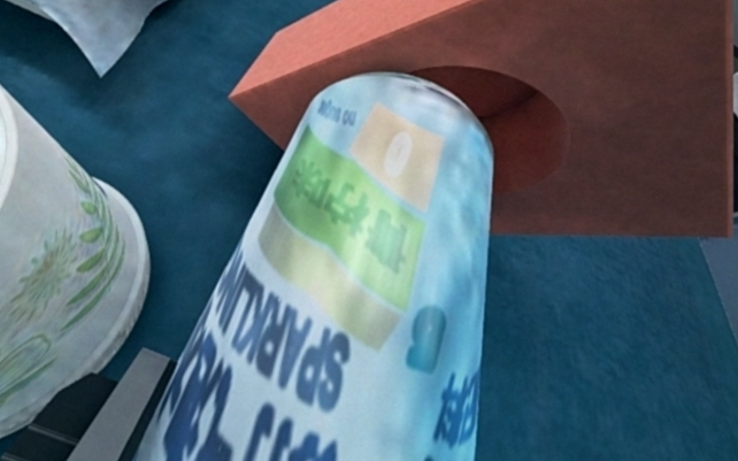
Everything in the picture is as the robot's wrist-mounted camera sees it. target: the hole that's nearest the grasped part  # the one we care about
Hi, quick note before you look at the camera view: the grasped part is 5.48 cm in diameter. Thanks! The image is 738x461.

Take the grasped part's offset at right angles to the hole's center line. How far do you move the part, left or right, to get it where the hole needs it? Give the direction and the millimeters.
17 mm right

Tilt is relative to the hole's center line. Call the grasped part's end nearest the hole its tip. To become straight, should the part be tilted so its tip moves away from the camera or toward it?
It should be tilted so its tip moves away from the camera.

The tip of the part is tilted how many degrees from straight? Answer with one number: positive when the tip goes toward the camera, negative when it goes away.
+2.3°

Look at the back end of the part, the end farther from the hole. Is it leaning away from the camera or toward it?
Away

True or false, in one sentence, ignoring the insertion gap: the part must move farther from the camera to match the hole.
True, it must move farther from the camera.

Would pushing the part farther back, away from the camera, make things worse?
No
